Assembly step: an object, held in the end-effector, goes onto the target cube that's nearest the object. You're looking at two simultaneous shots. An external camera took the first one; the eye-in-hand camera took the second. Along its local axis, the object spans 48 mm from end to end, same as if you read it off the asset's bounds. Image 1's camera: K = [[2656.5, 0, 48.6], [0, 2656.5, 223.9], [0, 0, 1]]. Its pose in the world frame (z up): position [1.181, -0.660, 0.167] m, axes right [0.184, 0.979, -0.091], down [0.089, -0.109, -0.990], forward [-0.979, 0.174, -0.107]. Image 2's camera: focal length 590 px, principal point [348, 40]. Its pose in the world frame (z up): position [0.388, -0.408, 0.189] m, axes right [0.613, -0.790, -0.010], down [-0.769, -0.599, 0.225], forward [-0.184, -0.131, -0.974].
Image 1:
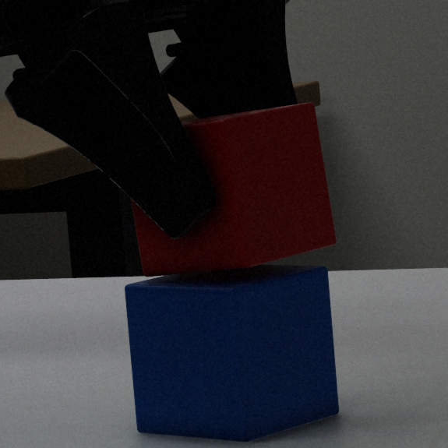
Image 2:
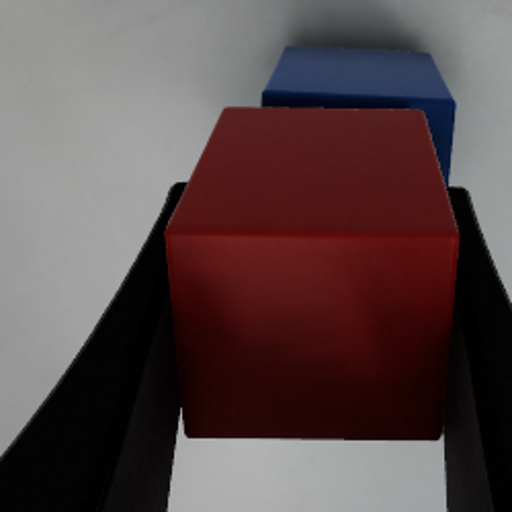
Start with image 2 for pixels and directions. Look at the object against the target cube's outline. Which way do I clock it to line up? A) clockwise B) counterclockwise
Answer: A

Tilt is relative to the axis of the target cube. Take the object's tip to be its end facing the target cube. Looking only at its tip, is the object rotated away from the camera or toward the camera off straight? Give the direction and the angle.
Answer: Toward the camera, 5°

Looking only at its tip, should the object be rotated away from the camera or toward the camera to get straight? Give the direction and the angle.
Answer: Away from the camera, 5°
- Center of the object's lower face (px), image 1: [240, 261]
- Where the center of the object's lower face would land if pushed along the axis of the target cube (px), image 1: [241, 271]

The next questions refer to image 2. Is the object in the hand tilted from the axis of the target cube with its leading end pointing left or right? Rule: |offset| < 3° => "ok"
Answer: ok

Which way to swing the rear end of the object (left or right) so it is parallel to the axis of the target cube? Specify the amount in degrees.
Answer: 1° left

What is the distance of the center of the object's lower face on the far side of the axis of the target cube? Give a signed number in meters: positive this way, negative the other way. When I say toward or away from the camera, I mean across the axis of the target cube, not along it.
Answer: 0.000
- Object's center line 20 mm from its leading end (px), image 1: [230, 201]
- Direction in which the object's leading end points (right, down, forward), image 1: [0.16, 0.98, 0.05]
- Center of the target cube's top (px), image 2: [354, 186]
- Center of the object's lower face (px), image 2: [323, 190]
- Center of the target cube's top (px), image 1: [225, 275]
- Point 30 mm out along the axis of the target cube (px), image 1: [218, 185]

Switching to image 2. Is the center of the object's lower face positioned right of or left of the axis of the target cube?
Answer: Left

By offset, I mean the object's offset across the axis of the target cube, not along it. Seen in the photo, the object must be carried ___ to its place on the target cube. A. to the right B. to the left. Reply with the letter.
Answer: A
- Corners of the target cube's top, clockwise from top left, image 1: [121, 284], [218, 262], [329, 265], [234, 288]
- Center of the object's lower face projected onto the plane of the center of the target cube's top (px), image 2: [324, 183]
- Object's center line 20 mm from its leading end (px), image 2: [319, 241]
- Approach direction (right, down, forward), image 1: [0.09, 0.99, 0.11]
